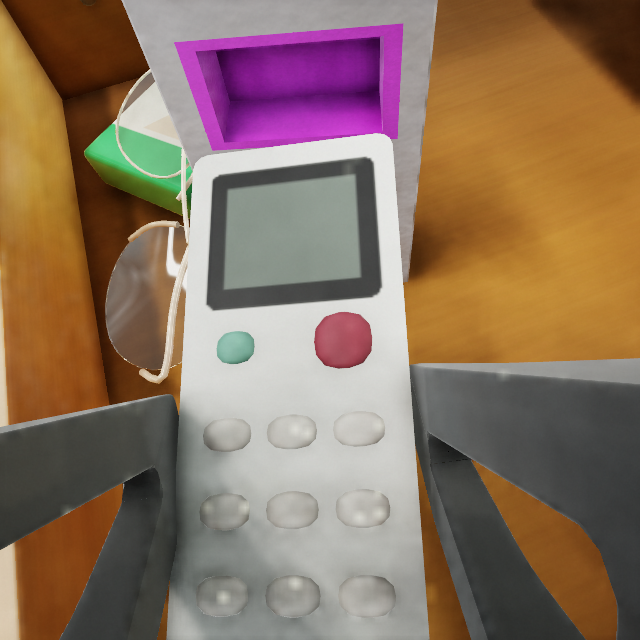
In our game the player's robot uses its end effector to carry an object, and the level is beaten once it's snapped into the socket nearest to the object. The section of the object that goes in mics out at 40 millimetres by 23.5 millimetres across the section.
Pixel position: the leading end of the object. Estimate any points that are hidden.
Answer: (301, 178)
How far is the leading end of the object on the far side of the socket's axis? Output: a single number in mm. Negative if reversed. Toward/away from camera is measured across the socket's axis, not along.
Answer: -5
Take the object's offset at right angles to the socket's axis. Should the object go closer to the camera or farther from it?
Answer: Farther
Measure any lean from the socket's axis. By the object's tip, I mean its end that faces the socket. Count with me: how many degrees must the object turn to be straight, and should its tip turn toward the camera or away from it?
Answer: 9 degrees, away from the camera.
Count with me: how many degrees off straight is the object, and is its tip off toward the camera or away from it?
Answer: 9 degrees, toward the camera.
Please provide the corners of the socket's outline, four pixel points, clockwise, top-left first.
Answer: (195, 51), (384, 36), (382, 132), (224, 142)
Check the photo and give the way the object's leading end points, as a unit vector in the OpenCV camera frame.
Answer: [-0.02, -0.95, 0.33]
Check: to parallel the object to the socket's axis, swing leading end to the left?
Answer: no
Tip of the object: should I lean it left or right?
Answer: Right.
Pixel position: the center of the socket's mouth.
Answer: (296, 94)
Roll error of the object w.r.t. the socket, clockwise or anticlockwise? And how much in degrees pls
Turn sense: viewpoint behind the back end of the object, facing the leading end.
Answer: anticlockwise, 5 degrees
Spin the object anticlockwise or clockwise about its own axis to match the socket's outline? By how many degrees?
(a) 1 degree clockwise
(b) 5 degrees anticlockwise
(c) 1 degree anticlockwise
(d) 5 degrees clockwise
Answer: d
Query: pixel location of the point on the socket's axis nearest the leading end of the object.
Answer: (291, 192)
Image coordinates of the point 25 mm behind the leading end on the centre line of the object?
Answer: (303, 283)
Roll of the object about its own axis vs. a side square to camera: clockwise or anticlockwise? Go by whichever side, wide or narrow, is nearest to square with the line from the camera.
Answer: anticlockwise
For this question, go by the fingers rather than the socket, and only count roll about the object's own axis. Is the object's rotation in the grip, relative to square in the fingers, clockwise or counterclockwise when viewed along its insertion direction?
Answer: Counterclockwise
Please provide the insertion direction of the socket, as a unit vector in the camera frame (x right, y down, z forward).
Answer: [0.01, -0.88, 0.48]
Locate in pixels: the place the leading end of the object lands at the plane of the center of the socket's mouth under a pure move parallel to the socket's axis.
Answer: (304, 79)
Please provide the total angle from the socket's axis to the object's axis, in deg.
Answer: 10 degrees
